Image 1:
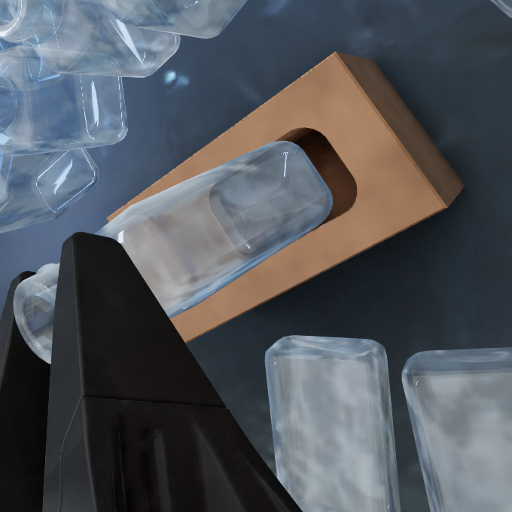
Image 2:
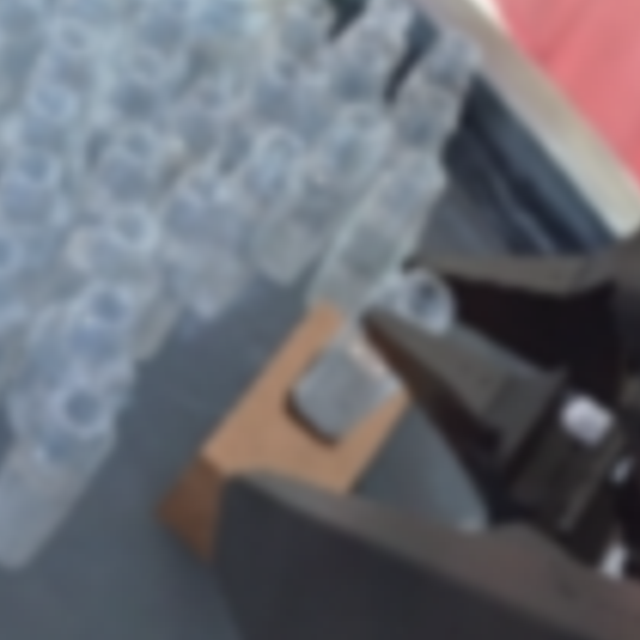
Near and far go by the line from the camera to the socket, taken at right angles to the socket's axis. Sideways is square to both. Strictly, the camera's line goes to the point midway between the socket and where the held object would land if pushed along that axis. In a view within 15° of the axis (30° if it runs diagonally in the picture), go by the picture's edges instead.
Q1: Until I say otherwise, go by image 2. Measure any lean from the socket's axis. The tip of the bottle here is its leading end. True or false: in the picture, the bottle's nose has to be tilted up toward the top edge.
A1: False

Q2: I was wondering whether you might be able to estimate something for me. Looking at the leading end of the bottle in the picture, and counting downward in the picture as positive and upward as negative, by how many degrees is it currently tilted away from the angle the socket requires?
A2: -3°

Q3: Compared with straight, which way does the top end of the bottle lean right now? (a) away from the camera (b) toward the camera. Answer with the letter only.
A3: b
